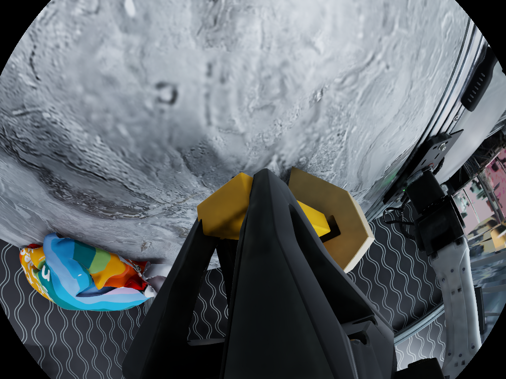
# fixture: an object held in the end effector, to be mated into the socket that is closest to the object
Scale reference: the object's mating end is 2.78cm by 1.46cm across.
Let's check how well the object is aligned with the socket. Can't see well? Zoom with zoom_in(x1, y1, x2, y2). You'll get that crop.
zoom_in(150, 130, 350, 330)
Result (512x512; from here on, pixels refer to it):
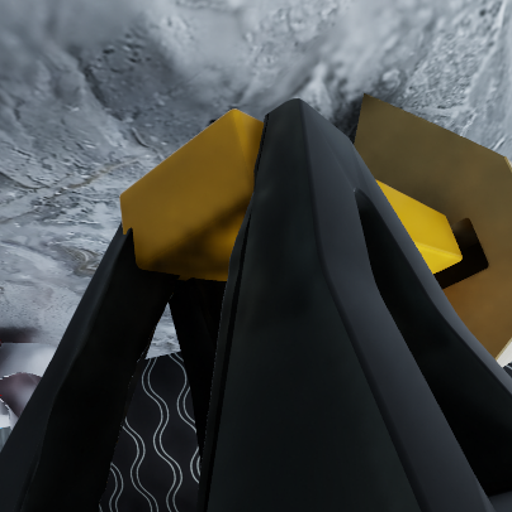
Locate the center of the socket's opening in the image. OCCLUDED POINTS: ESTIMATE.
(434, 263)
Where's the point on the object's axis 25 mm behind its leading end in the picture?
(374, 248)
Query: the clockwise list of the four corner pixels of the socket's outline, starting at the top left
(384, 259), (468, 216), (490, 266), (400, 307)
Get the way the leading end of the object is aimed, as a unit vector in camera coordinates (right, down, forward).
[0.63, 0.27, 0.73]
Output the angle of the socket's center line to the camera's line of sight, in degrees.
21
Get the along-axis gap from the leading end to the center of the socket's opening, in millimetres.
1.5
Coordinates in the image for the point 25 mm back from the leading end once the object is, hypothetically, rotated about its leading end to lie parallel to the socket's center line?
(373, 250)
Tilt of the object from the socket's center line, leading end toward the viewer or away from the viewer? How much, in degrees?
1 degree away
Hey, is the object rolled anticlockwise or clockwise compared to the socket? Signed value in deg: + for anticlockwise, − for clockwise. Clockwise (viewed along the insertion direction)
0
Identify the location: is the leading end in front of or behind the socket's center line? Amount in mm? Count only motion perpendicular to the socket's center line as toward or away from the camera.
6.5 mm behind
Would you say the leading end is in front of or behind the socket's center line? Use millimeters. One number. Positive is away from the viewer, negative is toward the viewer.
6.5
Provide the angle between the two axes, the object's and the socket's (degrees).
1
